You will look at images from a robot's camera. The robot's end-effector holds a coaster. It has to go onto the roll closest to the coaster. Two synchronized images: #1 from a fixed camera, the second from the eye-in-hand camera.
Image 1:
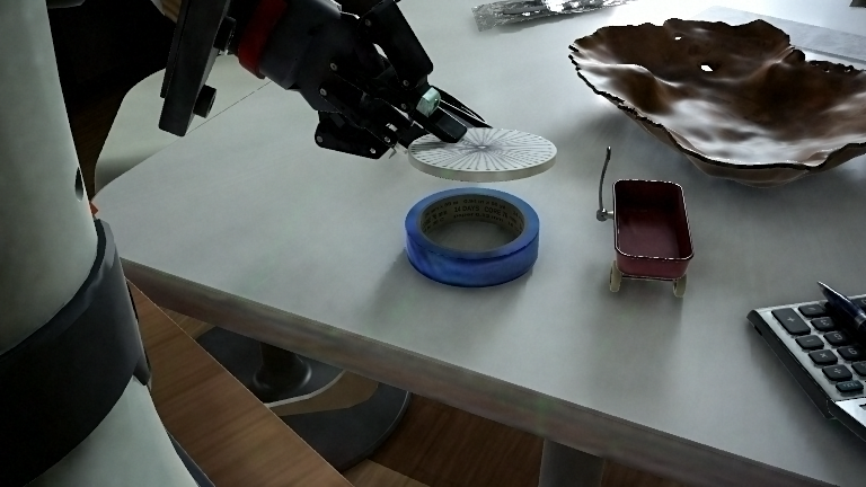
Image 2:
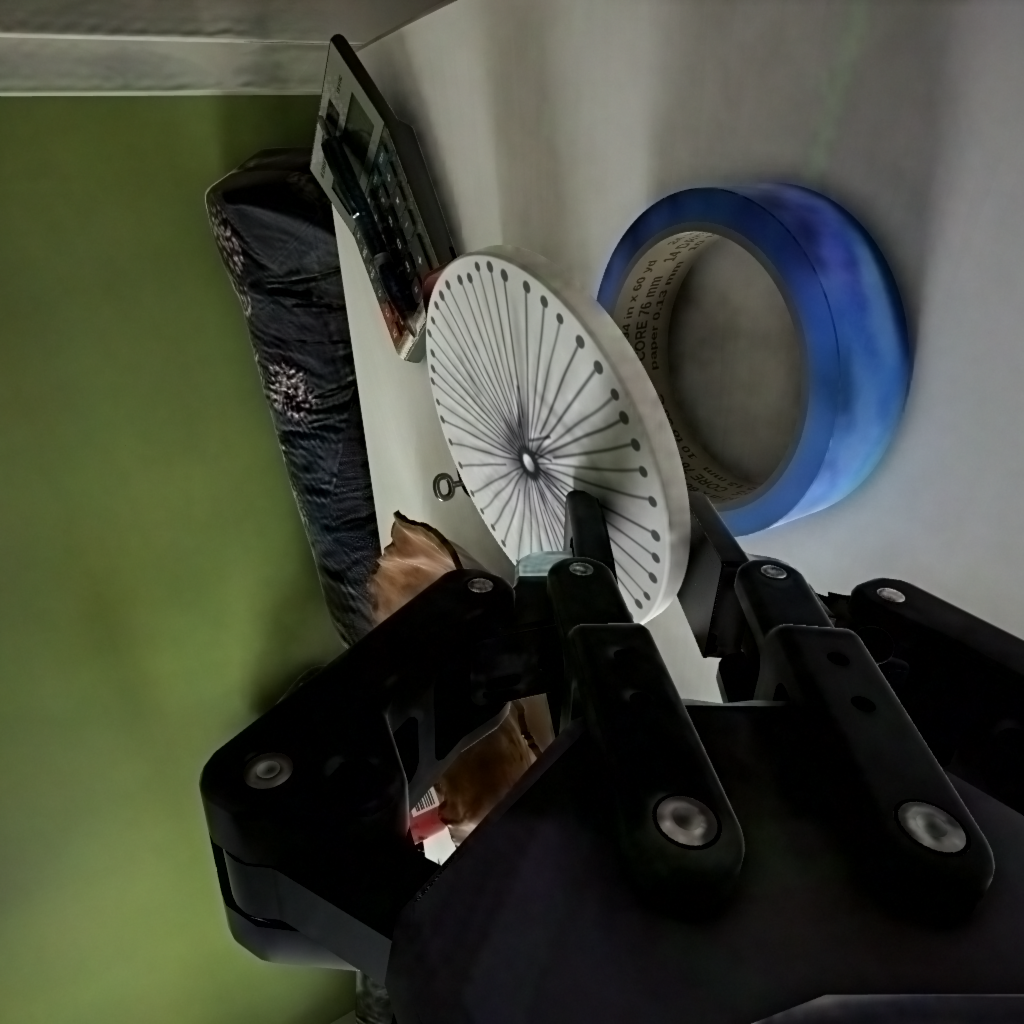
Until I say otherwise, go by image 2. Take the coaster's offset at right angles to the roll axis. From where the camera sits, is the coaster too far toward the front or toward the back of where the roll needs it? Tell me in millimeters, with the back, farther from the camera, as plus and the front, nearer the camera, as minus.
+6.4 mm
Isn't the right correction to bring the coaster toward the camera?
Yes
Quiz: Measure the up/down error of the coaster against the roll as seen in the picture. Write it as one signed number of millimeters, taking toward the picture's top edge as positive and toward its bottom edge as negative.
-10.1 mm
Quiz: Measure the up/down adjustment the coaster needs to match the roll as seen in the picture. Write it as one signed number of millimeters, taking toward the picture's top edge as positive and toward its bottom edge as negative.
+10.1 mm
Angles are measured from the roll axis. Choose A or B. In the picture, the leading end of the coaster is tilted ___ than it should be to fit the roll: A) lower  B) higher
B
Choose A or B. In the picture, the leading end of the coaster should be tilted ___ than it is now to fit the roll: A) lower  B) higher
A
